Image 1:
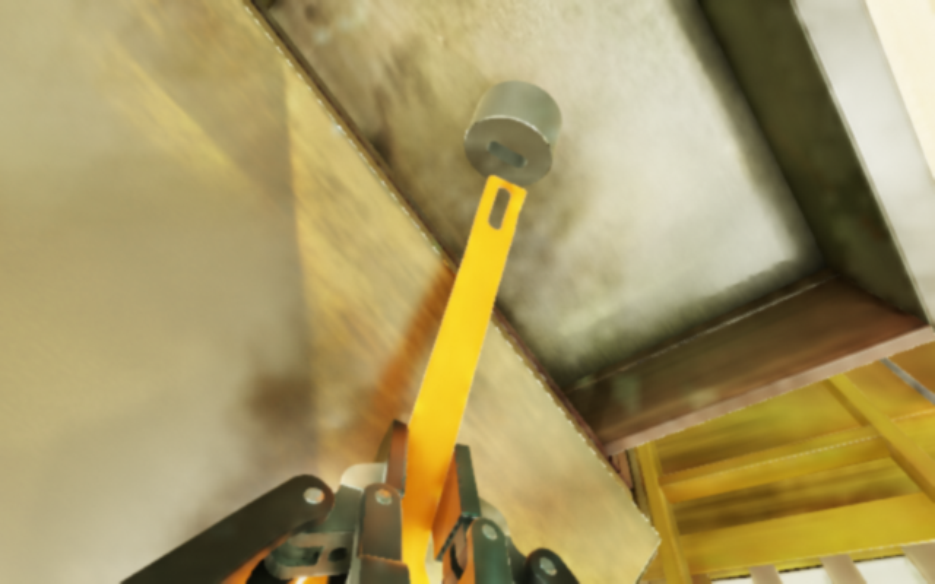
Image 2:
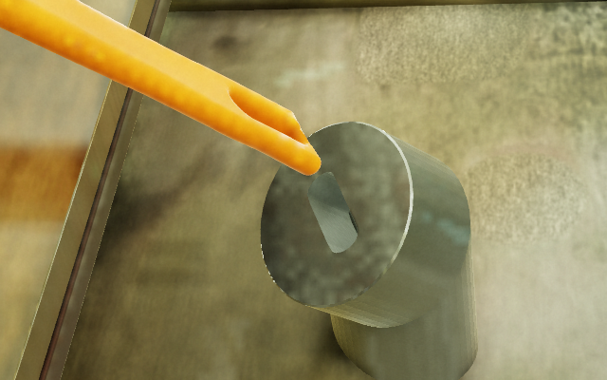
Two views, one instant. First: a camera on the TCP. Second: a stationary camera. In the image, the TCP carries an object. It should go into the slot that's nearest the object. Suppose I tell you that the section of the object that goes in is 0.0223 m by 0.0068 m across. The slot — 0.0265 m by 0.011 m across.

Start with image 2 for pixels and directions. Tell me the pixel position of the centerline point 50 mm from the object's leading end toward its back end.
[174, 84]
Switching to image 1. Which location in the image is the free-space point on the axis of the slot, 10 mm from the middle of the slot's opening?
[502, 167]
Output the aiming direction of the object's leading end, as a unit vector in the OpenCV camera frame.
[0.28, -0.87, 0.41]
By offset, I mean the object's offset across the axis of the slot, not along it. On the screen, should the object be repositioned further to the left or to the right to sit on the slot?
It should be repositioned further to the left.
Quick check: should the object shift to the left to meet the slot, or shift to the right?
It should shift to the left.
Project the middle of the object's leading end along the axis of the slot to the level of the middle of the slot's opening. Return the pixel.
[522, 138]
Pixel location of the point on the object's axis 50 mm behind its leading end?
[483, 261]
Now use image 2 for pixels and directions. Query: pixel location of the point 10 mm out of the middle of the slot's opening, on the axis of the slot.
[310, 203]
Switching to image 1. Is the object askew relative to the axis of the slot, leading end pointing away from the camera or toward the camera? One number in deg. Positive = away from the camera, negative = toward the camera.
1
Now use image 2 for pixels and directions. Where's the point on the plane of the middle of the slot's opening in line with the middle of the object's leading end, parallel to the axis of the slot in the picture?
[378, 180]
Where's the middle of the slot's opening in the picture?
[332, 212]
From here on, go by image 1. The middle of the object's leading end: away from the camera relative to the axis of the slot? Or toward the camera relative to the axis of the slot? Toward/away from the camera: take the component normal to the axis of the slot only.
toward
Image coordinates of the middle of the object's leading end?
[507, 183]
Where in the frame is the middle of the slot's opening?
[506, 155]
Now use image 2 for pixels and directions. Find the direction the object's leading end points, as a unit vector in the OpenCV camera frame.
[0.61, 0.27, 0.75]
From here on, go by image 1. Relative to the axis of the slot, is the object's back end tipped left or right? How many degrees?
right, 1°
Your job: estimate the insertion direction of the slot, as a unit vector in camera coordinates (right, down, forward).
[0.29, -0.87, 0.40]
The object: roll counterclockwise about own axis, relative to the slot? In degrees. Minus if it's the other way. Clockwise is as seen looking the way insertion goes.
6
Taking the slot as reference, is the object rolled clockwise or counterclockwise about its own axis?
counterclockwise
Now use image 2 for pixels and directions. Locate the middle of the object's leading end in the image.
[302, 145]
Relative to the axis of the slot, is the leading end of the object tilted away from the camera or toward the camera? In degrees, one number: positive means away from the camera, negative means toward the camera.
1
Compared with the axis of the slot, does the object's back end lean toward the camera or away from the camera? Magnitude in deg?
toward, 1°
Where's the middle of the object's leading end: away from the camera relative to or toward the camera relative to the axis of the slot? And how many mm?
toward, 11.1 mm
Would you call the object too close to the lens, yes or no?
Yes
